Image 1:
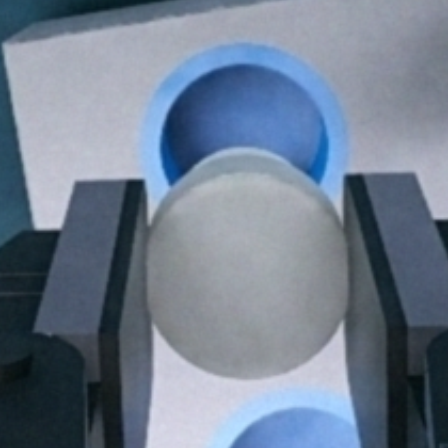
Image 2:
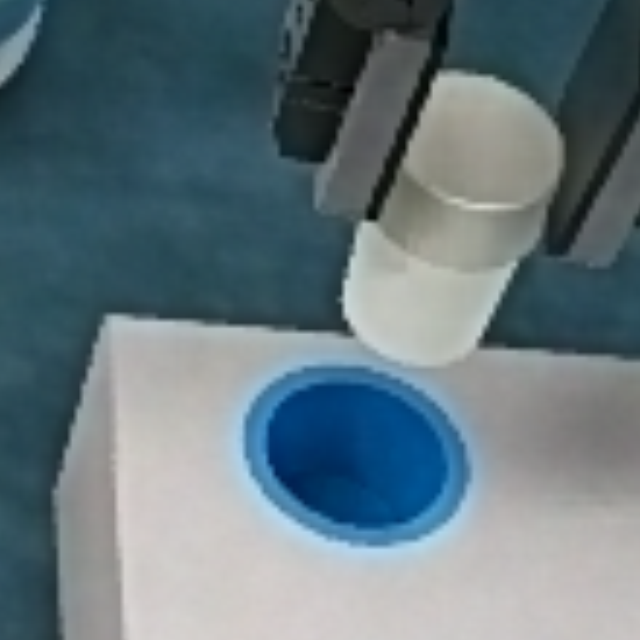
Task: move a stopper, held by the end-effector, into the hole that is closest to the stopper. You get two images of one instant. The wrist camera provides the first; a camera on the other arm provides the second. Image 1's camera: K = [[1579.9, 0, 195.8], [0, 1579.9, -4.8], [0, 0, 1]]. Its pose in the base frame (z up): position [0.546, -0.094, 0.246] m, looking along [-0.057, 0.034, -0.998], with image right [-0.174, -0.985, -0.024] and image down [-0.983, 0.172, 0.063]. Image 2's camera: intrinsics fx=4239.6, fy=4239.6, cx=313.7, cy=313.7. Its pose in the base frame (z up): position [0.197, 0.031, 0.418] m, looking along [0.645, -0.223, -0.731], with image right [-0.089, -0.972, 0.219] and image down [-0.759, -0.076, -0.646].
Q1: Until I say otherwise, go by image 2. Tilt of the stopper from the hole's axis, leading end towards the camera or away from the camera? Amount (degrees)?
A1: Towards, 0.3°

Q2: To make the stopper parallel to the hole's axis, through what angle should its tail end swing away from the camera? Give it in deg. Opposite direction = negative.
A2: -0.3

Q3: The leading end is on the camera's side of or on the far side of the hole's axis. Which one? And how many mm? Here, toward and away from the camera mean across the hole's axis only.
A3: Camera's side, 3.3 mm

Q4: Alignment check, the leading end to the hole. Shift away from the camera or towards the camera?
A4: Away
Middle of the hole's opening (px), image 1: [244, 147]
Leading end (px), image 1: [243, 216]
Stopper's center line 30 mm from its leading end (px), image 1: [247, 278]
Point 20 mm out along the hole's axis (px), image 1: [245, 173]
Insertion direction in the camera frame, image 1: [0.02, -0.06, 1.00]
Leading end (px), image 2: [410, 314]
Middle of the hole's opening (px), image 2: [356, 453]
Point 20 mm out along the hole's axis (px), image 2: [395, 347]
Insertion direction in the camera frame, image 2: [-0.22, 0.65, 0.73]
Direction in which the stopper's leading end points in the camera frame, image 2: [-0.22, 0.65, 0.73]
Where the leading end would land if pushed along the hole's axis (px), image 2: [352, 474]
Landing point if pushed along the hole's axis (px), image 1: [242, 172]
